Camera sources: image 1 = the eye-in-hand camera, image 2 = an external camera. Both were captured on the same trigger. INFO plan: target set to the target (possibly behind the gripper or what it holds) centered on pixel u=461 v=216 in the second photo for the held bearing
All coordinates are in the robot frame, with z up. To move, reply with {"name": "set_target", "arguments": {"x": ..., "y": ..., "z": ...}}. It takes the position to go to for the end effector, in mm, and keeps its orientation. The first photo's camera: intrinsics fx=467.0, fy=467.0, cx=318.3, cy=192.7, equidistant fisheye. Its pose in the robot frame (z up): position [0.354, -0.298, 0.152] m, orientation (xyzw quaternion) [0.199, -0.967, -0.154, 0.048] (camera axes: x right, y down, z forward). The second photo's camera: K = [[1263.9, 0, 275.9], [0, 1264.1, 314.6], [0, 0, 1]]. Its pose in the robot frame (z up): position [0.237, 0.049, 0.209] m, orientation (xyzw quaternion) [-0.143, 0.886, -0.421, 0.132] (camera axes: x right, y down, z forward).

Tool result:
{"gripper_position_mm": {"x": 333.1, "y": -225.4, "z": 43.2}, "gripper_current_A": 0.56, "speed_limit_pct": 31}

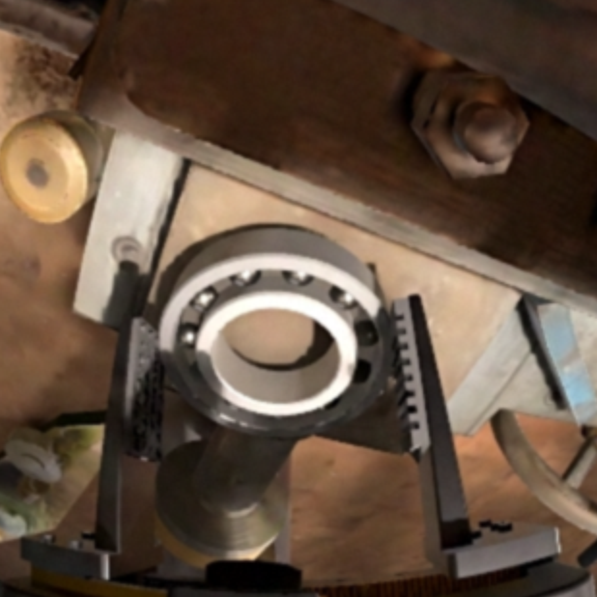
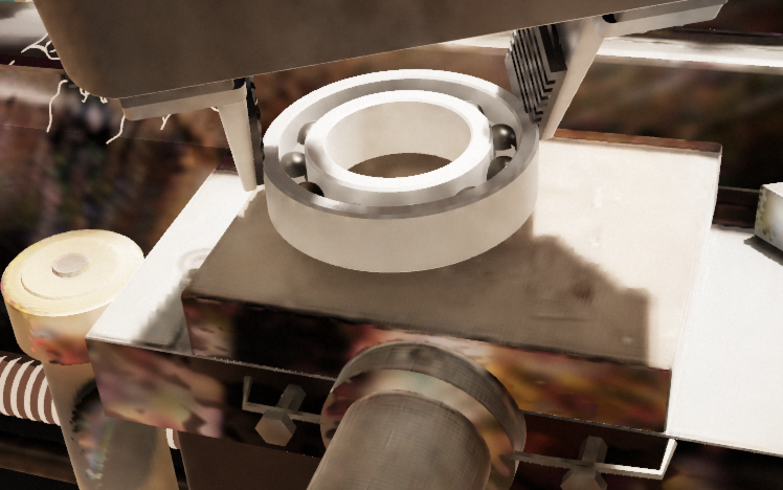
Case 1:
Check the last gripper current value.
0.56 A
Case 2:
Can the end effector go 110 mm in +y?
{"name": "set_target", "arguments": {"x": 333.1, "y": -115.4, "z": 43.2}}
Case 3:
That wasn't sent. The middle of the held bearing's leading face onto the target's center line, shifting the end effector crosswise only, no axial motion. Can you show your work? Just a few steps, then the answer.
Now at {"x": 333.1, "y": -225.4, "z": 43.2}
Move by {"x": -16.1, "y": 0.9, "z": 0.0}
x: 333.1 - 16.1 = 317.0
y: -225.4 + 0.9 = -224.5
z: 43.2 + 0.0 = 43.2
=> {"name": "set_target", "arguments": {"x": 317.0, "y": -224.5, "z": 43.2}}
